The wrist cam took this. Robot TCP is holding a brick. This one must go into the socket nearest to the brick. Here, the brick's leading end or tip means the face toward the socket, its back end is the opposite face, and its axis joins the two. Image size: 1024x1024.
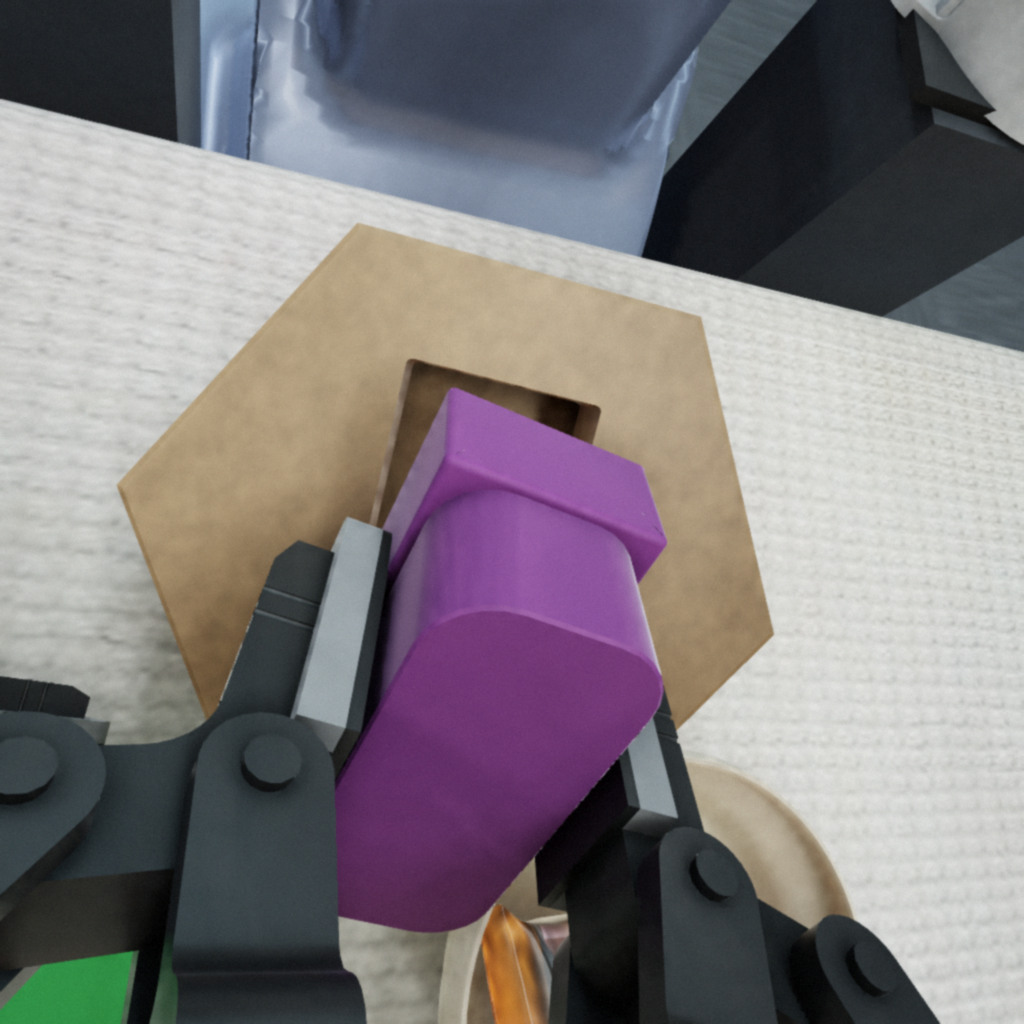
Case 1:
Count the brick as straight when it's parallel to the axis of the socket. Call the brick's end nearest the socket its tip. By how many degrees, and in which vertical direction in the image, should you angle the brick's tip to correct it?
24.8° down

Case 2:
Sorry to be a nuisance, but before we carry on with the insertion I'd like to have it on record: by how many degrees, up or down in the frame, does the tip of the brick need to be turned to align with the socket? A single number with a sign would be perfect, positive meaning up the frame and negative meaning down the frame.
-24.8°

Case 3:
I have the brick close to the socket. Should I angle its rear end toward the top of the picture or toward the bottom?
Top

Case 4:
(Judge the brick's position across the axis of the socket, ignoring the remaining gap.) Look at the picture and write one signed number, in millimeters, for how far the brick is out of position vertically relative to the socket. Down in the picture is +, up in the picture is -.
-1 mm

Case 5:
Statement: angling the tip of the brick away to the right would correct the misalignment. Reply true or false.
false

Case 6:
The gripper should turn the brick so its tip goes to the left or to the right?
So the tip goes to the left.

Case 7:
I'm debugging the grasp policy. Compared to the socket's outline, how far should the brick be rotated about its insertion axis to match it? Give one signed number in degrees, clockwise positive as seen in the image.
-10.3°

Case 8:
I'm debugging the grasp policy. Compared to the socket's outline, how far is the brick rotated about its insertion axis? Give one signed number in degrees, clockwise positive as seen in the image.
10.3°

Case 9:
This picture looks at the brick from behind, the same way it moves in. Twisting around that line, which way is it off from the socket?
Clockwise.
